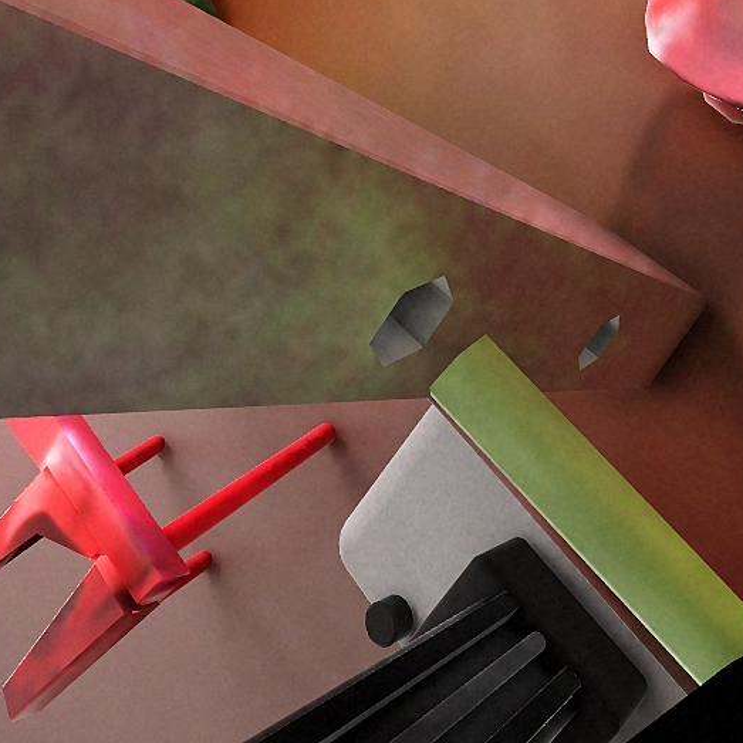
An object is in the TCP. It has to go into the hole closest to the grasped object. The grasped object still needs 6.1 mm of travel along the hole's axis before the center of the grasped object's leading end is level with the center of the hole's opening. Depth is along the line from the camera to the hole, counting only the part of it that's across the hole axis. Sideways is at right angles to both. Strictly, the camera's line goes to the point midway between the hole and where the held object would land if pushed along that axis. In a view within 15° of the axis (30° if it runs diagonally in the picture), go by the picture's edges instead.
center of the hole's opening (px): (413, 321)
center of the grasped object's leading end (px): (457, 364)
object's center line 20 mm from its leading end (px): (616, 541)
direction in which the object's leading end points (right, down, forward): [-0.67, -0.68, 0.29]
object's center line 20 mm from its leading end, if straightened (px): (630, 527)
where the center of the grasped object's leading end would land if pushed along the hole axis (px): (414, 323)

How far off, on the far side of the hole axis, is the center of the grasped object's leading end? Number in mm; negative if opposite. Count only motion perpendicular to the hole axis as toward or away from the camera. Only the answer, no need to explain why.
0

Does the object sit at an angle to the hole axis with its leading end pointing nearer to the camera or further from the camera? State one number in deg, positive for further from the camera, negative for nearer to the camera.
-15

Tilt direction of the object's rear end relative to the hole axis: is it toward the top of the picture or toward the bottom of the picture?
down

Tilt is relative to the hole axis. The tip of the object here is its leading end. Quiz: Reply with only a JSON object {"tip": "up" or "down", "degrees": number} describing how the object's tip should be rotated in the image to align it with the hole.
{"tip": "down", "degrees": 5}
